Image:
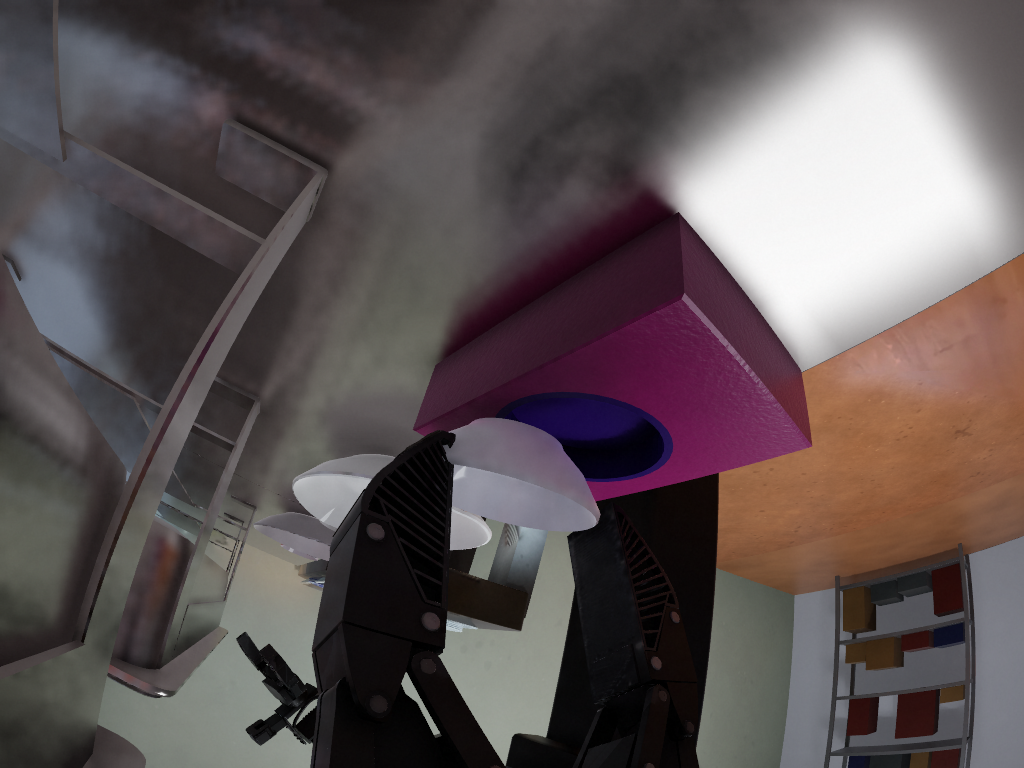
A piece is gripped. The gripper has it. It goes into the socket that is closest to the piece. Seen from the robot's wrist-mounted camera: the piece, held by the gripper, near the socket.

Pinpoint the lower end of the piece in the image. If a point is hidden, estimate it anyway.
(515, 440)
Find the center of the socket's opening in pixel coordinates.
(581, 443)
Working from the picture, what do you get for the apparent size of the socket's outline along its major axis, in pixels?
164
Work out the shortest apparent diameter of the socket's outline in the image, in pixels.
78
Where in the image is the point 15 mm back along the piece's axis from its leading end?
(504, 478)
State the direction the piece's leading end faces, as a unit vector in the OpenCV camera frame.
[0.25, -0.86, 0.45]
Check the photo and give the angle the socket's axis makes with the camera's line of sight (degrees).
62
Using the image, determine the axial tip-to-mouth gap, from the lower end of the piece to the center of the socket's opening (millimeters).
7
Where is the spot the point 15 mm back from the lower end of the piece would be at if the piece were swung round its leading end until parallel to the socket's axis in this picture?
(507, 477)
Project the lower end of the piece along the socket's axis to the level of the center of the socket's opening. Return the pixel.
(519, 423)
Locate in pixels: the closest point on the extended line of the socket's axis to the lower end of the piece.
(579, 460)
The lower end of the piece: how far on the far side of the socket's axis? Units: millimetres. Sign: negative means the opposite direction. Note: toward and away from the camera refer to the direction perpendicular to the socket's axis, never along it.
-7
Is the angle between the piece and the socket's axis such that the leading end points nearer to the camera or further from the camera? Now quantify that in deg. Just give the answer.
6 degrees nearer
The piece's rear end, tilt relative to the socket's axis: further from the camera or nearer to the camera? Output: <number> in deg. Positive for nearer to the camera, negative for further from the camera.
-6
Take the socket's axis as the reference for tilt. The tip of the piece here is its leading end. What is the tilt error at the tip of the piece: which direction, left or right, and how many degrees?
Right, 3°
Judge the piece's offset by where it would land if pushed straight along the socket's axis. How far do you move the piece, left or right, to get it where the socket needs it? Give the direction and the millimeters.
25 mm right
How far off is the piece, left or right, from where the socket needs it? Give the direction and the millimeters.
25 mm left
